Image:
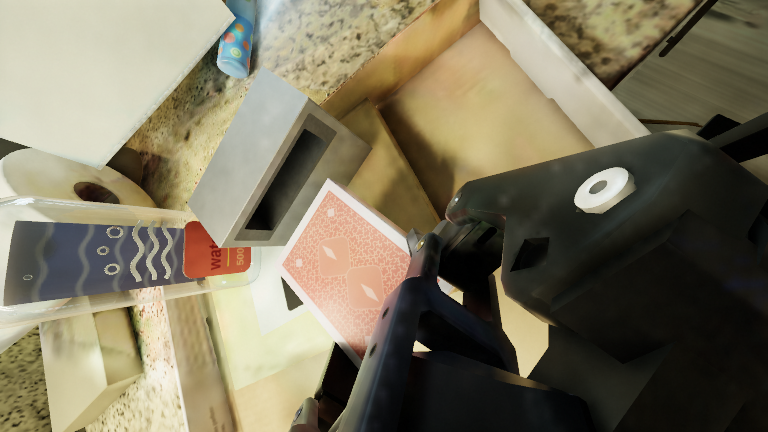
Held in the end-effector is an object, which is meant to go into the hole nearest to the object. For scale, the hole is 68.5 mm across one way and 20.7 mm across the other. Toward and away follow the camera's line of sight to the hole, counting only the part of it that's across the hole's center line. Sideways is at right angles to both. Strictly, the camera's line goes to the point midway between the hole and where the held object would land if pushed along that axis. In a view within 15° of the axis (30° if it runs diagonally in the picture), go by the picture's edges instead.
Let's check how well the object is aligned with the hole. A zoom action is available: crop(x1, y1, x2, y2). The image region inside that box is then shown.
crop(190, 90, 430, 330)
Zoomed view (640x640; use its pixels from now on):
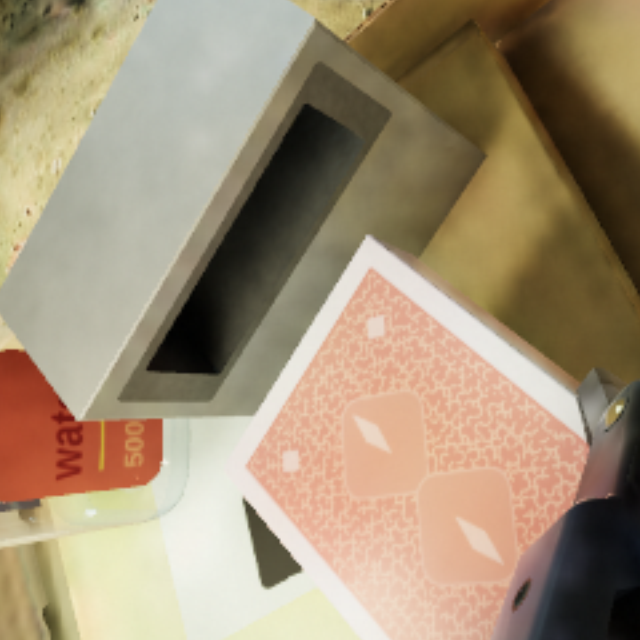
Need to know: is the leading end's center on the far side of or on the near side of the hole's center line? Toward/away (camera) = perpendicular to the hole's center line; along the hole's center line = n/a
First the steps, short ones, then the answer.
Leading end at [318, 358], hole at [257, 252]
Gap along the axis ≈ 18.1 mm
Pushed straight in, it lands at [274, 315]
Its miss has a component of 57.6 px to the far side
Scale that way ≈ 2.86 px/mm
Offset = 57.6 / 2.86 = 20.1 mm
Answer: Far side
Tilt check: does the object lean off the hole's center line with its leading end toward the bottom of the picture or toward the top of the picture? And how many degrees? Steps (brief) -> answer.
Leading end at [318, 358]
50 mm back along its center line: [460, 494]
If it were straight, that would be at [461, 500]
The difference has a component of 4.4 px toward the top of the picture
At about 4.91 px/mm, that's 4.4 / 4.91 = 0.9 mm
Its back end leans asin(0.9 / 50) = 1° that way, so its leading end points toward the bottom of the picture
Answer: Down, 1°
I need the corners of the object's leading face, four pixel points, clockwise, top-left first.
[367, 232], [412, 254], [276, 467], [218, 469]
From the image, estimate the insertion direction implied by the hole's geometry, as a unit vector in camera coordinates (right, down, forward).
[-0.72, -0.59, 0.37]
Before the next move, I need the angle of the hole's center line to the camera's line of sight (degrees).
47°
